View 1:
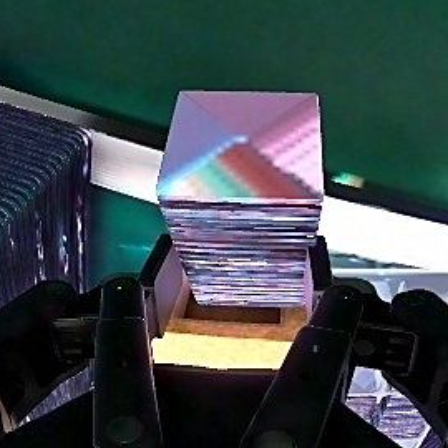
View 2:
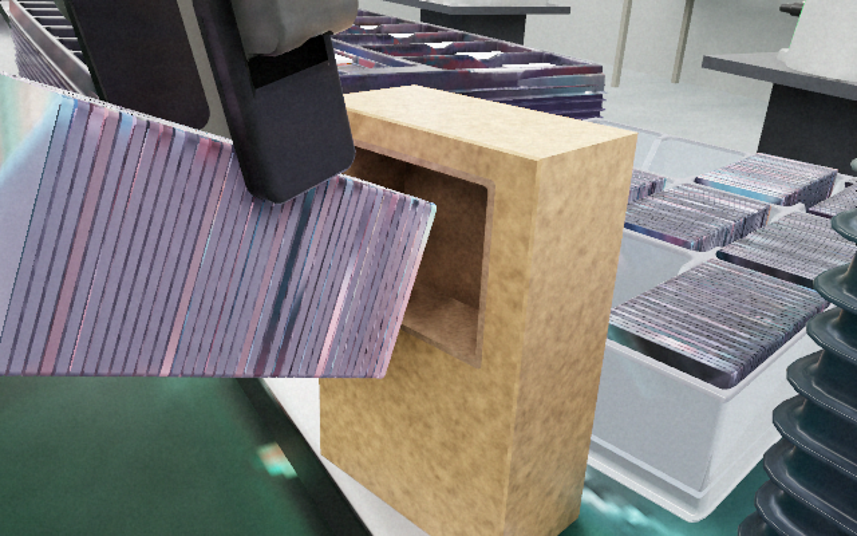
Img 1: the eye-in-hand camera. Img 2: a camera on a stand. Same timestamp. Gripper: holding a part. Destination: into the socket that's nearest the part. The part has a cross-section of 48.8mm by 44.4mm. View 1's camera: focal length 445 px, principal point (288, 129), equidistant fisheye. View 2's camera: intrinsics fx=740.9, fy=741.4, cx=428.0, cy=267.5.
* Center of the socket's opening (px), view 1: (229, 286)
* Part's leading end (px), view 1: (252, 263)
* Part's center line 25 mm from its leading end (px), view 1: (250, 237)
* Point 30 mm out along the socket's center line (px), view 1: (226, 239)
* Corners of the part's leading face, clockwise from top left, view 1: (206, 221), (303, 224), (304, 307), (196, 303)
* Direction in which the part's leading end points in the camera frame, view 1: [-0.03, 0.68, 0.73]
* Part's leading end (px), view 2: (345, 264)
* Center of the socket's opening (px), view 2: (408, 248)
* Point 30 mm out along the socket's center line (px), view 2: (316, 279)
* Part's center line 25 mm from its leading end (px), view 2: (269, 251)
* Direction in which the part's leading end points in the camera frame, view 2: [0.63, 0.12, 0.77]
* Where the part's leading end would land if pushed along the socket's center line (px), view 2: (380, 253)
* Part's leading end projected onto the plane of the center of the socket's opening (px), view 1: (252, 281)
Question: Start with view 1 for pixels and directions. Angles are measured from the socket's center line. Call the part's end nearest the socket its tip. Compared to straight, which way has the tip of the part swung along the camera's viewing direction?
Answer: Away from the camera
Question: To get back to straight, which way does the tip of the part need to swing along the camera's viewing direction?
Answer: Toward the camera
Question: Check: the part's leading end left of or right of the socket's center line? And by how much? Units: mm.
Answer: 11.4 mm right
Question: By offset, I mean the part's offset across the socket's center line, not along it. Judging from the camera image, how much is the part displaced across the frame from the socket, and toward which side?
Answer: 11.4 mm toward the right
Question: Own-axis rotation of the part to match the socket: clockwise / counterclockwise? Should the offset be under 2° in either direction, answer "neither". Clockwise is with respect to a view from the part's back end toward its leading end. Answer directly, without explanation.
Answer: neither
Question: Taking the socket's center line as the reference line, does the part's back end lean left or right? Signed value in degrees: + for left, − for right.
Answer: 2
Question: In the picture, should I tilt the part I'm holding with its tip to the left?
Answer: Yes
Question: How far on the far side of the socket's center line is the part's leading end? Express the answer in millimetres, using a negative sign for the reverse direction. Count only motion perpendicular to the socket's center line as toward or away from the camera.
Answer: 3.4
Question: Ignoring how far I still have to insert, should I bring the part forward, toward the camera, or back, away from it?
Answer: I should bring it forward.
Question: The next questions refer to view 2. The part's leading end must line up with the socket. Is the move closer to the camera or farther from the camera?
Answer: Closer
